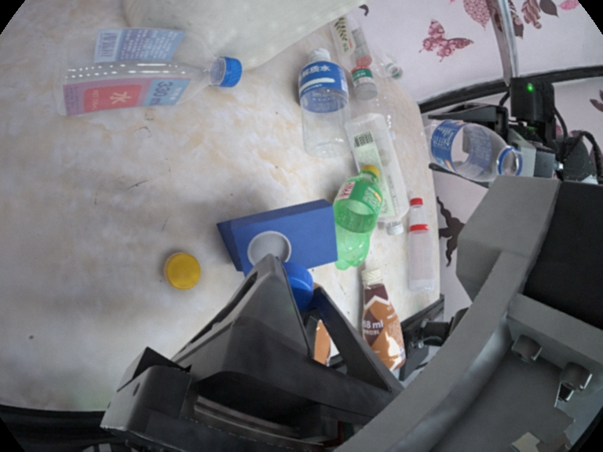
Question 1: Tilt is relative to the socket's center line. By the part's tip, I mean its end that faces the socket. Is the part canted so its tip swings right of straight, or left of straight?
Right
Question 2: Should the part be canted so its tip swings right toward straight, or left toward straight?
Left
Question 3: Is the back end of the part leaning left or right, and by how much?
Left, 17.1°
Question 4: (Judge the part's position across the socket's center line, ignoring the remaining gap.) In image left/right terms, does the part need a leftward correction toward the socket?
Yes
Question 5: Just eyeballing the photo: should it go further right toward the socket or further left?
It should go further left.
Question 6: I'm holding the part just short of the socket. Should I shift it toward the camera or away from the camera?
I should shift it away from the camera.
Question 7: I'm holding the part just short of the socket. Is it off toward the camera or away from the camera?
It's off toward the camera.
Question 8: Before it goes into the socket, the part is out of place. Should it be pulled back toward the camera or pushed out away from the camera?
Pushed out
